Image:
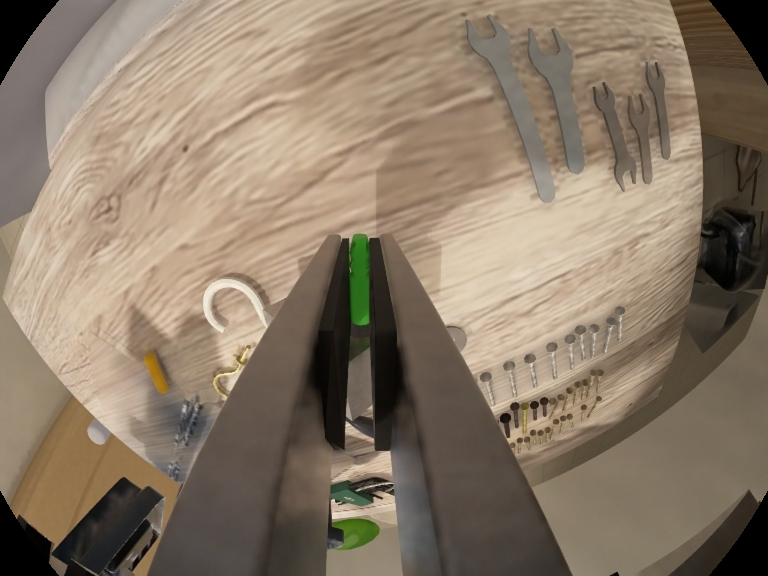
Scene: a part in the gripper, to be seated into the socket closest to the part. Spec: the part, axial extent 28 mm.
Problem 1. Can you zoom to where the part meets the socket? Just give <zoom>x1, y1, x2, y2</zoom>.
<zoom>270, 210, 410, 350</zoom>
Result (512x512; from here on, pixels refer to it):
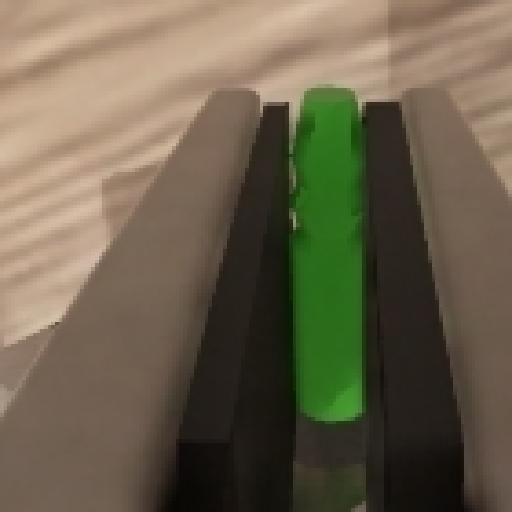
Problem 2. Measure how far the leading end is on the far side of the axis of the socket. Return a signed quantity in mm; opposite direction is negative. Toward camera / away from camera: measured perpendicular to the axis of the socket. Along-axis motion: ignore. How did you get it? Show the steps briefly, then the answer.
Leading end at (333, 399), socket at (333, 438)
Gap along the axis ≈ 4.2 mm
Pushed straight in, it lands at (337, 437)
Its miss has a component of 0.7 px away from the camera
Scale that way ≈ 6.71 px/mm
Offset = 0.7 / 6.71 = 0.1 mm
So: +0.1
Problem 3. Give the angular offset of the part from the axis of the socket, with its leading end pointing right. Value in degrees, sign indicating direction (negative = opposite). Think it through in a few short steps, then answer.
Leading end at (333, 399)
20 mm back along its center line: (330, 190)
If it were straight, that would be at (312, 189)
The difference has a component of 17.8 px right
At about 12.78 px/mm, that's 17.8 / 12.78 = 1.4 mm
Its tail end leans asin(1.4 / 20) = 4° that way, so its leading end points left
So: -4
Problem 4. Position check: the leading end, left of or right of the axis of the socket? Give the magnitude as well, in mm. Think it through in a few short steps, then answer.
Leading end at (333, 399), socket at (333, 438)
Gap along the axis ≈ 4.2 mm
Pushed straight in, it lands at (337, 437)
Its miss has a component of 4.1 px right
Scale that way ≈ 11.17 px/mm
Offset = 4.1 / 11.17 = 0.4 mm
So: Right, 0.4 mm
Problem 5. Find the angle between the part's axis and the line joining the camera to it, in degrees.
54°
